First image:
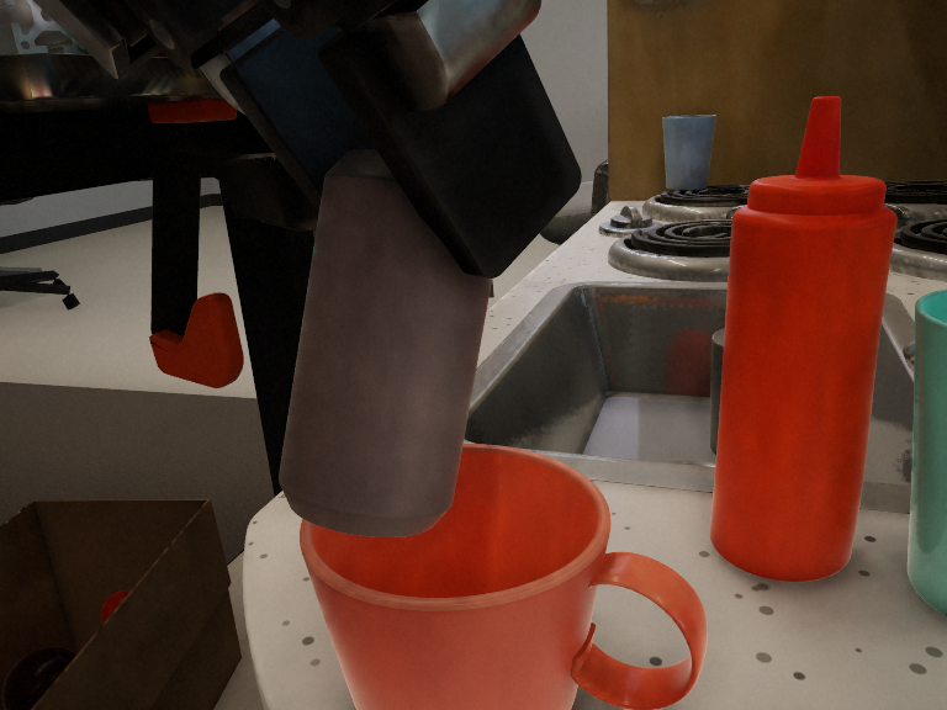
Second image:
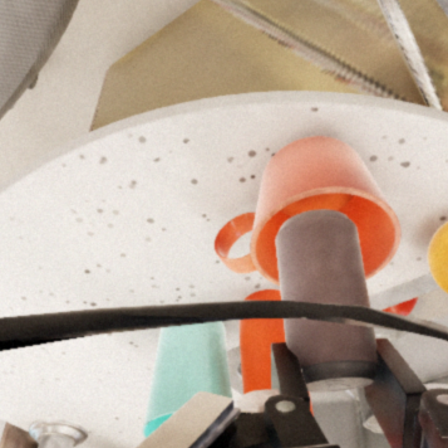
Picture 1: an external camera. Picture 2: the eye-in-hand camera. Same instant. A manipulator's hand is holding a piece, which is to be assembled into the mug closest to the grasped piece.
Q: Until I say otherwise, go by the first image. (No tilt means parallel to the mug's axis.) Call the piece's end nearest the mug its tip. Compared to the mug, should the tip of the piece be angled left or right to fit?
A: Right.

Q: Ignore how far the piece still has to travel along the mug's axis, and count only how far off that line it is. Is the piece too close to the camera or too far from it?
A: Too close

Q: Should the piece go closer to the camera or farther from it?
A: Farther

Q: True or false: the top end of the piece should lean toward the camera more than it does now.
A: True

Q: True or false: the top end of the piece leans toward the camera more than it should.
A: False

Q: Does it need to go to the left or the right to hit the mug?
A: right

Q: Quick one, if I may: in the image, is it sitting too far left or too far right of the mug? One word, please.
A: left

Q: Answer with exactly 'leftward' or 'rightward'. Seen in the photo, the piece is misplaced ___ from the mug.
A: leftward
